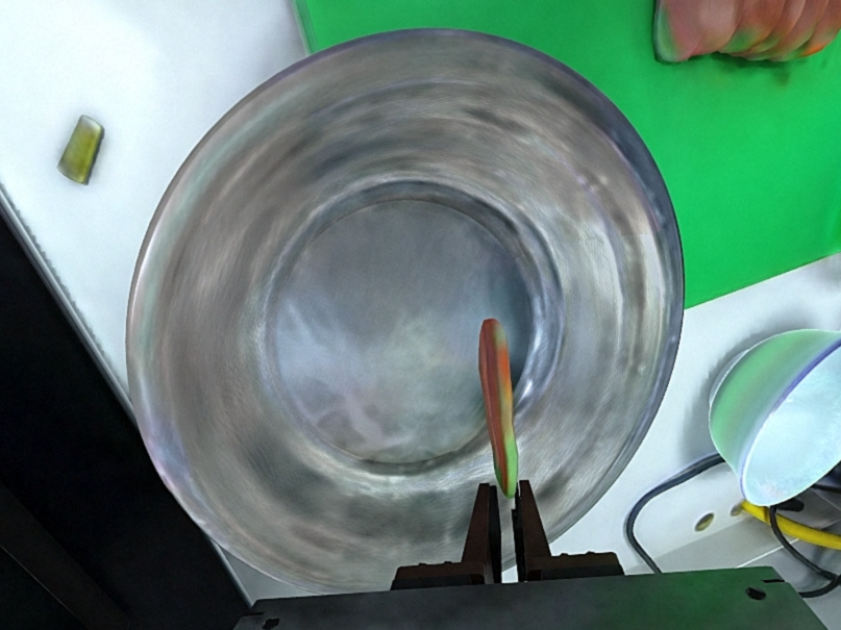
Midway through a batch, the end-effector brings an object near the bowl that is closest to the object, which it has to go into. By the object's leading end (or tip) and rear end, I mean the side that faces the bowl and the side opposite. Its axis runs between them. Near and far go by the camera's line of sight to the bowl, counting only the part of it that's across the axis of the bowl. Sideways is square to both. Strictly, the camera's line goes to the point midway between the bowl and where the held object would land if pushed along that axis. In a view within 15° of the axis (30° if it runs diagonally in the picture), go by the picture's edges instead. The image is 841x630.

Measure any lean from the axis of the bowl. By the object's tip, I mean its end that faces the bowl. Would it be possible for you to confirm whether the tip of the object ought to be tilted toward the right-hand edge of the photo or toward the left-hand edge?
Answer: It ought to be tilted toward the left-hand edge.

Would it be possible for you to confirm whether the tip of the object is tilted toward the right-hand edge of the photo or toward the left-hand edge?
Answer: It is tilted toward the right-hand edge.

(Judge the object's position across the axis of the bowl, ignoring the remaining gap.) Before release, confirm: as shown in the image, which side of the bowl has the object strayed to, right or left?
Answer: Right

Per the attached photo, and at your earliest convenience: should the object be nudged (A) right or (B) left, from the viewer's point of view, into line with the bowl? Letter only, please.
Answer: B
